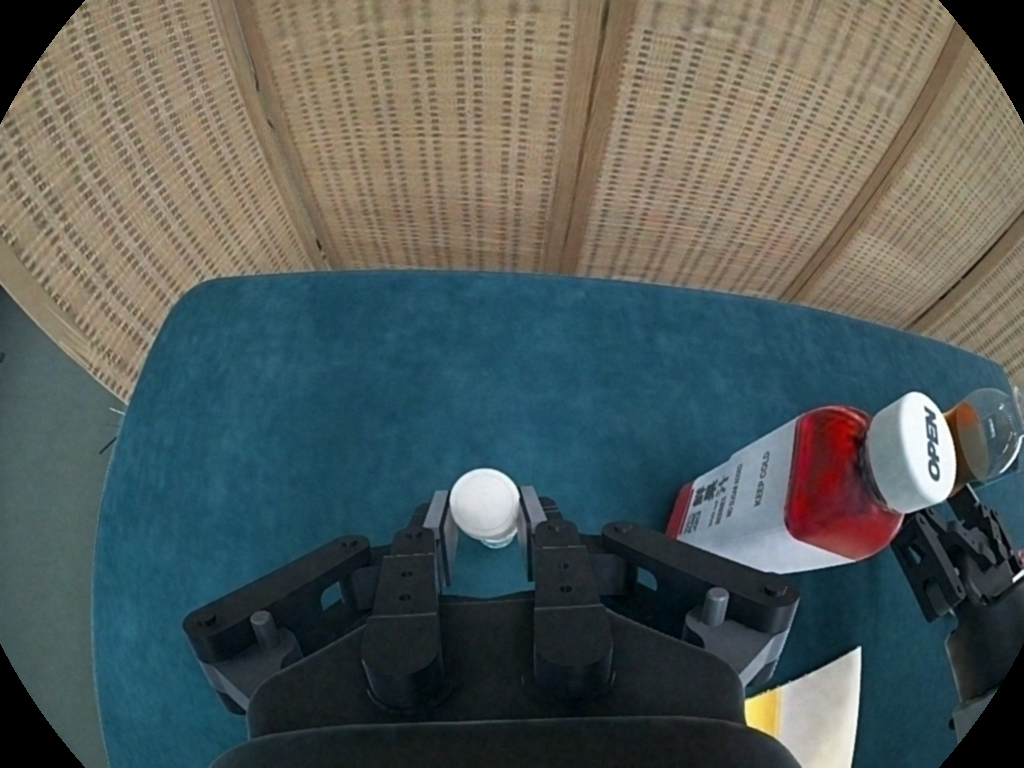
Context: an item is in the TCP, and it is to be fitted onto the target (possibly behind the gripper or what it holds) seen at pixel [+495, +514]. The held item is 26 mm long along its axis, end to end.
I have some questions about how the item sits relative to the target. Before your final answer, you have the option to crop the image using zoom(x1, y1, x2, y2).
zoom(430, 440, 560, 570)
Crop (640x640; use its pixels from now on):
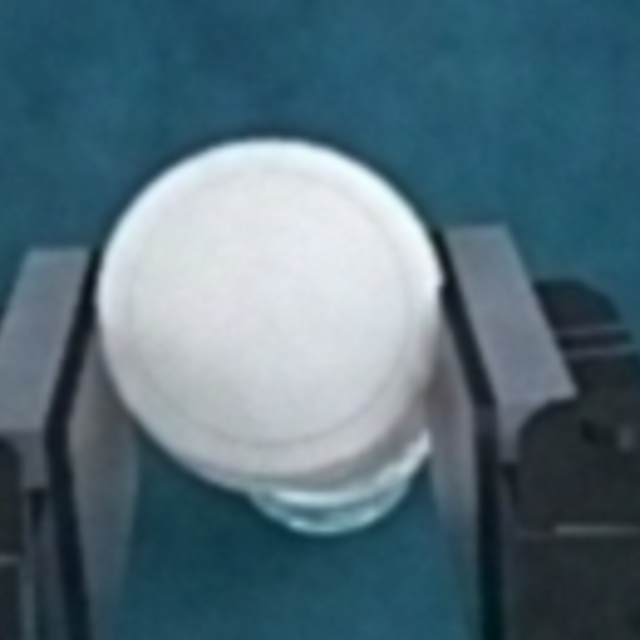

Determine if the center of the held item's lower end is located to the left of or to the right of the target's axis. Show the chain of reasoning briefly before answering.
Leading end at x=272, y=347, target at x=321, y=366
Gap along the axis ≈ 12.9 mm
Pushed straight on, it lands at x=277, y=366
Its miss has a component of 44.4 px to the left
Scale that way ≈ 11.03 px/mm
Offset = 44.4 / 11.03 = 4.0 mm
Answer: left

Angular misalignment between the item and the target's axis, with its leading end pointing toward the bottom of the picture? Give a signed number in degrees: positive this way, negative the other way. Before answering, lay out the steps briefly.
Leading end at x=272, y=347
20 mm back along its center line: x=270, y=317
If it were straight, that would be at x=262, y=311
The difference has a component of 5.5 px toward the bottom of the picture
At about 13.09 px/mm, that's 5.5 / 13.09 = 0.4 mm
Its top leans asin(0.4 / 20) = 1° that way, so its leading end points toward the top of the picture
Answer: -1

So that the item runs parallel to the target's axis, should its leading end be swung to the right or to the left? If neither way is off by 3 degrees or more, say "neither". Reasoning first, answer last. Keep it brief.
Leading end at x=272, y=347
20 mm back along its center line: x=270, y=317
If it were straight, that would be at x=262, y=311
The difference has a component of 8.0 px to the right
At about 13.43 px/mm, that's 8.0 / 13.43 = 0.6 mm
Its top leans asin(0.6 / 20) = 2° that way, so its leading end points to the left
Answer: neither

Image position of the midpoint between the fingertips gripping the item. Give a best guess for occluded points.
x=276, y=386

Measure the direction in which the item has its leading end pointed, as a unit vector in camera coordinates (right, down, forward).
[-0.06, 0.42, 0.91]

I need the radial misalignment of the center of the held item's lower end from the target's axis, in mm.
4.0 mm
